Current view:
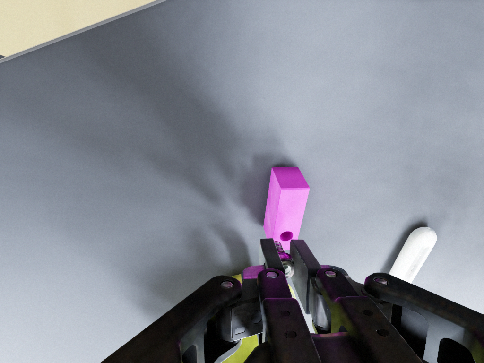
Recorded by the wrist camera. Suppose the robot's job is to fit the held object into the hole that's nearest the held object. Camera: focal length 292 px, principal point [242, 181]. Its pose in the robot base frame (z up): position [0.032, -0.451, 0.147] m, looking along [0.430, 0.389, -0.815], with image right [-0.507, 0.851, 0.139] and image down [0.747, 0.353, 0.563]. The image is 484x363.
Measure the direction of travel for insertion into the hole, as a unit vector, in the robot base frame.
[0.00, 0.00, -1.00]
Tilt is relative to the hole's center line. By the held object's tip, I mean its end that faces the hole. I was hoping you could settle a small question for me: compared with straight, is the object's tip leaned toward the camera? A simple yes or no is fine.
No
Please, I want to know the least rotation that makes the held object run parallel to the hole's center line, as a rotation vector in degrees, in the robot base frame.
[-11, 14, 0]
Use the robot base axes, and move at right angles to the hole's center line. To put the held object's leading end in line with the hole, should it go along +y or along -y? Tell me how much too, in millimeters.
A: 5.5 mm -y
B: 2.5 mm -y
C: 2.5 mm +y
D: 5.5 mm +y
D
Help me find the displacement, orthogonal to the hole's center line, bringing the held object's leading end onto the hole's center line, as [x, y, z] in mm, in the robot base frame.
[-6.4, 5.5, 0.0]
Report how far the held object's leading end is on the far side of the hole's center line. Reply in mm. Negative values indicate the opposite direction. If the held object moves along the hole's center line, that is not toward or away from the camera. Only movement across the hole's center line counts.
0.2
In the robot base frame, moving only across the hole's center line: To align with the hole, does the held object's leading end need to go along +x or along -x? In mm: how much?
-x, 6.4 mm
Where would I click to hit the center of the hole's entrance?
[286, 236]
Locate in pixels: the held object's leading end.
[275, 246]
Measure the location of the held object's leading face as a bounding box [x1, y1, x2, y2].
[268, 241, 281, 252]
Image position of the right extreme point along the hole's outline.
[293, 234]
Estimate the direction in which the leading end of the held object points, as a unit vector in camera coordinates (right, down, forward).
[-0.09, -0.30, 0.95]
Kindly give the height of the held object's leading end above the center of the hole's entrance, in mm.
5.1 mm
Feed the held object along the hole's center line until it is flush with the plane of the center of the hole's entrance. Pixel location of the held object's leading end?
[273, 240]
